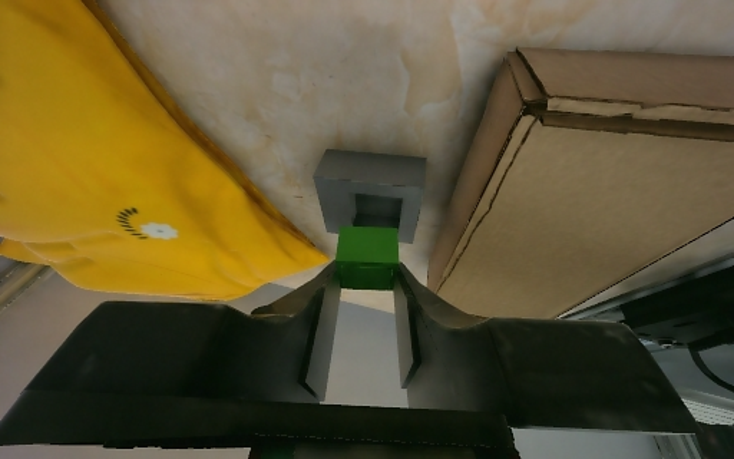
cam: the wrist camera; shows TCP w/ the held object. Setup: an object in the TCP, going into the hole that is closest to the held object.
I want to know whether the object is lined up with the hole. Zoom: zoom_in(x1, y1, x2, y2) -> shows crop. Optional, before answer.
zoom_in(290, 170, 450, 330)
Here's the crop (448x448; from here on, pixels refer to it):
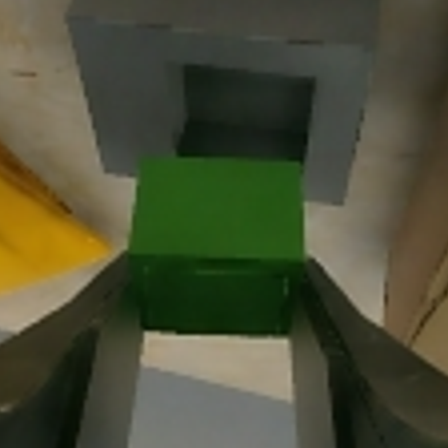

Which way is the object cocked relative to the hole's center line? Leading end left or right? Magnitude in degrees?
Left, 8°

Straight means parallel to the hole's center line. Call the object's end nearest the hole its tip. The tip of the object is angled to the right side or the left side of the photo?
It is angled to the left side.

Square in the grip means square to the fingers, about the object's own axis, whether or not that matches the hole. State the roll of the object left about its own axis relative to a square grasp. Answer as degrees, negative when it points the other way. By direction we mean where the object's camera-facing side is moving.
-2

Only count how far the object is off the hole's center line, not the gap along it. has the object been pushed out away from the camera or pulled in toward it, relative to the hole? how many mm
pulled in toward the camera, 2.6 mm

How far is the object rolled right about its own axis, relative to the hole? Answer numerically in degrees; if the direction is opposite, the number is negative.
+2

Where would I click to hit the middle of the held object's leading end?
[219, 205]

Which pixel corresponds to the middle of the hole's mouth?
[238, 121]

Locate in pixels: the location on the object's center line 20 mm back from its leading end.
[215, 289]

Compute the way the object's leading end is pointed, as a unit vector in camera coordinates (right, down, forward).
[0.04, -0.78, 0.62]

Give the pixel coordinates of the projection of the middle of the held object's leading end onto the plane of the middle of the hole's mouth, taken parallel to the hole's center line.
[239, 114]

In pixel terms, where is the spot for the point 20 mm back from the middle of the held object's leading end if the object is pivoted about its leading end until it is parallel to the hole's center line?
[200, 288]
